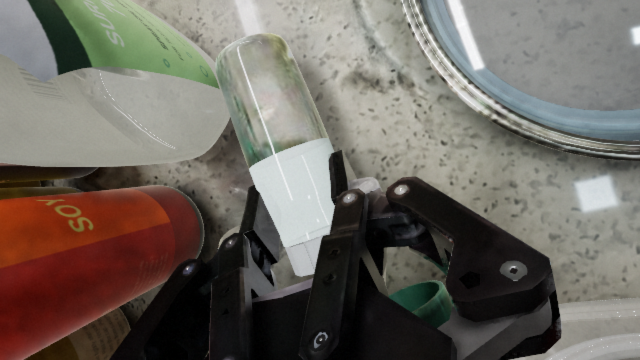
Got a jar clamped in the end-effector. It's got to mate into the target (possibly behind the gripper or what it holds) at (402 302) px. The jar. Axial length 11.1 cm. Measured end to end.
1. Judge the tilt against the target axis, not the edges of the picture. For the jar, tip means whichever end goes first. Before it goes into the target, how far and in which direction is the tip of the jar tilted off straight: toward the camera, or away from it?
3° away from the camera
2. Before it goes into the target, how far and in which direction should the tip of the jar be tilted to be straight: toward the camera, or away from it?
3° toward the camera
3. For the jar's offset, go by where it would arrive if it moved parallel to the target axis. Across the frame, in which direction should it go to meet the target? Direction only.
right
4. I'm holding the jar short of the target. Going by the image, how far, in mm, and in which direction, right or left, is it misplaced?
21.2 mm, left
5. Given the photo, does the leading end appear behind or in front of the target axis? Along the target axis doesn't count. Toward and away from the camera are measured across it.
Behind
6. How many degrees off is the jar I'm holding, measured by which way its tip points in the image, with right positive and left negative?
-6°
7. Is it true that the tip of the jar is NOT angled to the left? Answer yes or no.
no
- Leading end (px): [330, 260]
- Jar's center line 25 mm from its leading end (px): [311, 212]
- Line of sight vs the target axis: 74 degrees
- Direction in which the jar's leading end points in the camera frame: [0.37, 0.93, -0.03]
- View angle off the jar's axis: 80 degrees
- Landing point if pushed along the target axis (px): [361, 320]
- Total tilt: 7 degrees
